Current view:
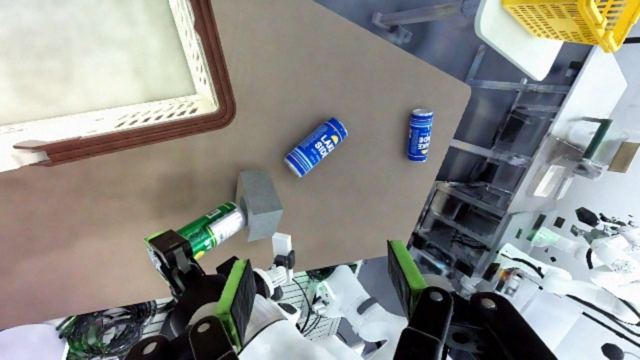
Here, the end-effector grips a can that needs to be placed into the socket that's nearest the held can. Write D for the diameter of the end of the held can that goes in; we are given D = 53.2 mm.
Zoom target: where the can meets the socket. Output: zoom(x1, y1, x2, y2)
zoom(120, 170, 280, 330)
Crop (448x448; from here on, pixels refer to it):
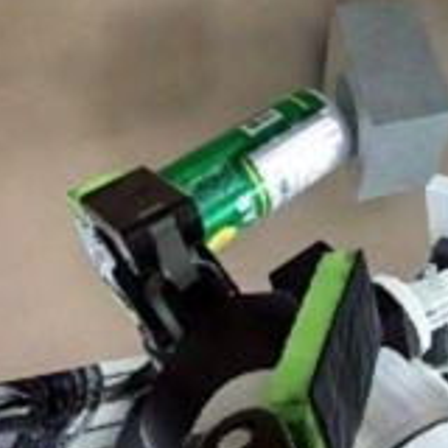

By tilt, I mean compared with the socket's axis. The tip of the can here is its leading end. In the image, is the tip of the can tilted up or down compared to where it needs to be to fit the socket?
up

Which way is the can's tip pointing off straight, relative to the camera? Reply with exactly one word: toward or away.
away
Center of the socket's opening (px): [346, 115]
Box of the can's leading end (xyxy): [299, 88, 352, 154]
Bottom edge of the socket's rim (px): [353, 160]
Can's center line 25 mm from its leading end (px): [291, 143]
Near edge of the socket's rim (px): [356, 113]
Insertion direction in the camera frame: [0.86, -0.12, 0.50]
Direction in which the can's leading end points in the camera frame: [0.56, -0.41, 0.72]
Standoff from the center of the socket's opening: 12.9 mm
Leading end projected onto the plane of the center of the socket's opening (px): [346, 118]
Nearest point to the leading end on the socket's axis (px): [325, 119]
